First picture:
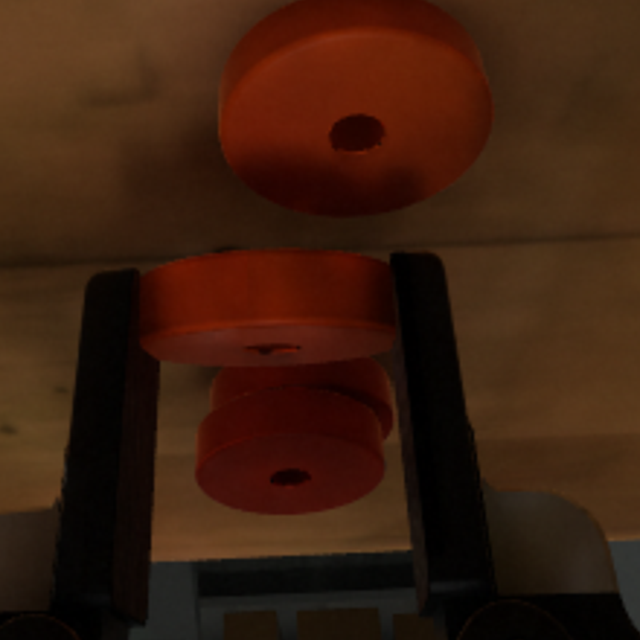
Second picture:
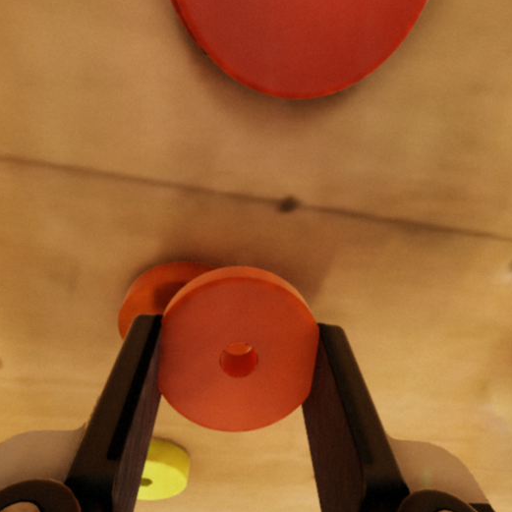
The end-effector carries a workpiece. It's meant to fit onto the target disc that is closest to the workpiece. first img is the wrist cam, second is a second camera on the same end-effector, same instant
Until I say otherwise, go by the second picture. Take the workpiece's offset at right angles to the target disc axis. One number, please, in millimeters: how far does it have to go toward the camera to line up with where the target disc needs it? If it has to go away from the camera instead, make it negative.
-14.6 mm
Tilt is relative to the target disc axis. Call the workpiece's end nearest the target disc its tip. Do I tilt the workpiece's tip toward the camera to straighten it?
Yes.
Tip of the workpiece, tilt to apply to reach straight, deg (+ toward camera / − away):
21.8°
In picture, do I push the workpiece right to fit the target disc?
No
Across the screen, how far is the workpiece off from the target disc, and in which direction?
13.2 mm to the right
